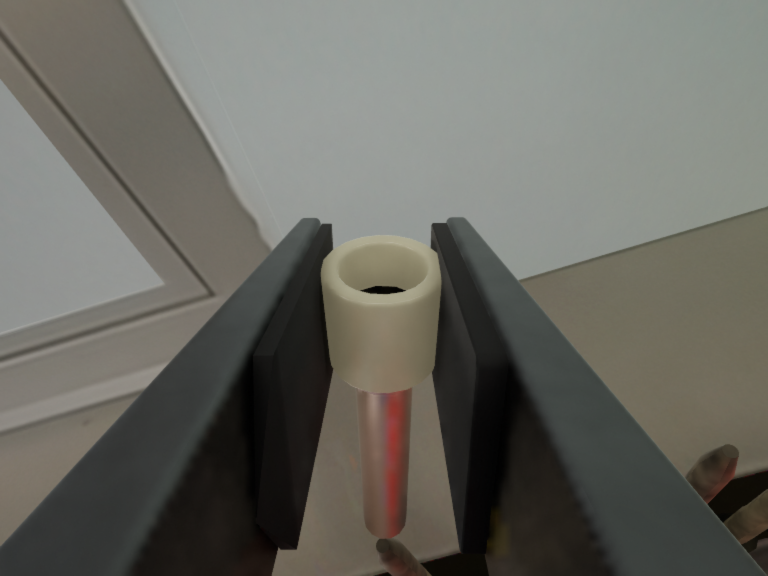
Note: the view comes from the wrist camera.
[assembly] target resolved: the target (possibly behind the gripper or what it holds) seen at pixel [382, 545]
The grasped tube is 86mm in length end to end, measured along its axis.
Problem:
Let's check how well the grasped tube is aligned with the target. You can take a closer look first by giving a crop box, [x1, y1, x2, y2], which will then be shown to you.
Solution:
[300, 446, 430, 576]
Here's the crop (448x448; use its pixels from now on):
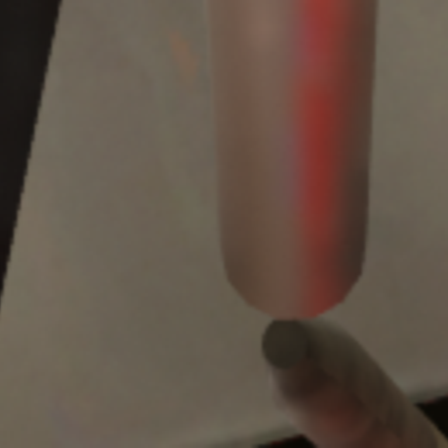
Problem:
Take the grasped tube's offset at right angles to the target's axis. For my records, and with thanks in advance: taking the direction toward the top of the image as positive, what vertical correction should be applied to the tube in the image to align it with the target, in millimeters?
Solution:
-5.5 mm
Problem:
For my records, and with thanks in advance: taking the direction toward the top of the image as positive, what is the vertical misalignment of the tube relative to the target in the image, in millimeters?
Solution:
+5.5 mm
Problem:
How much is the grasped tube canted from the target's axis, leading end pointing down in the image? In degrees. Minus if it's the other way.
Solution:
+12
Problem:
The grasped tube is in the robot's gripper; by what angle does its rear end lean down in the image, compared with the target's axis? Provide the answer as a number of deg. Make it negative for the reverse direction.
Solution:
-12
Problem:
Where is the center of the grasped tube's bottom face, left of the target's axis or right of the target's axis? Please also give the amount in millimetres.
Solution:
Right, 2.6 mm
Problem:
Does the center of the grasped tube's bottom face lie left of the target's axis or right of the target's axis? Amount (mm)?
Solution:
Right, 2.6 mm
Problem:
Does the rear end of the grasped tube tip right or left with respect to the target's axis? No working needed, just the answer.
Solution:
Right
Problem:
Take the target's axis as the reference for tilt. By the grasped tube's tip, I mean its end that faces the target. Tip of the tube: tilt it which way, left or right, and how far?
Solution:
13° to the right
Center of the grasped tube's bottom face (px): [293, 244]
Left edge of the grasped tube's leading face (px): [220, 240]
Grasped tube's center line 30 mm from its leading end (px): [291, 34]
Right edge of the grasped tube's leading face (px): [366, 247]
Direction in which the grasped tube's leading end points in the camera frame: [0.01, 0.80, 0.60]
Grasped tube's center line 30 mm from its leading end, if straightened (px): [193, 125]
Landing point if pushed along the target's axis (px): [313, 268]
